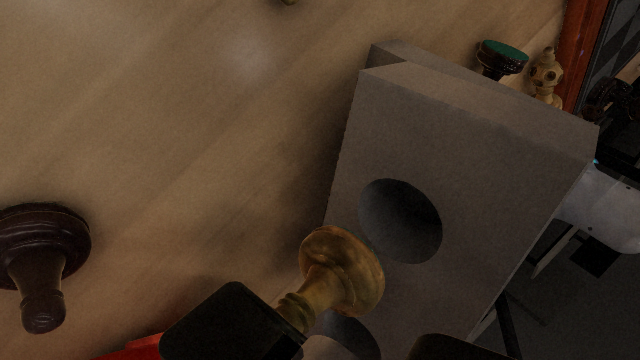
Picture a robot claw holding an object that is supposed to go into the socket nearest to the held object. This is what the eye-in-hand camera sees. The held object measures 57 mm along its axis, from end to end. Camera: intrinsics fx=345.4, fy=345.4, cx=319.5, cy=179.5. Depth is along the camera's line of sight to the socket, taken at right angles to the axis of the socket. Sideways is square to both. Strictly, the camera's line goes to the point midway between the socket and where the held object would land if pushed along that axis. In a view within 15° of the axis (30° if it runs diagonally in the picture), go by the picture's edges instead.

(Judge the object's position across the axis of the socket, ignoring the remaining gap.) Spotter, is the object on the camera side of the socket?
No
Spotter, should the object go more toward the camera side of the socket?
Yes
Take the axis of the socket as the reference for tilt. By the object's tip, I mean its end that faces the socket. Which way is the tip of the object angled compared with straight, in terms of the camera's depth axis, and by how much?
Toward the camera, 3°
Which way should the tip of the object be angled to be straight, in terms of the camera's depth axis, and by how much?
Away from the camera, 3°
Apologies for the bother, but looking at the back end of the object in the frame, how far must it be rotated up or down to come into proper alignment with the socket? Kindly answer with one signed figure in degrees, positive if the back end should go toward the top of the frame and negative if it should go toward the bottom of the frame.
+2°
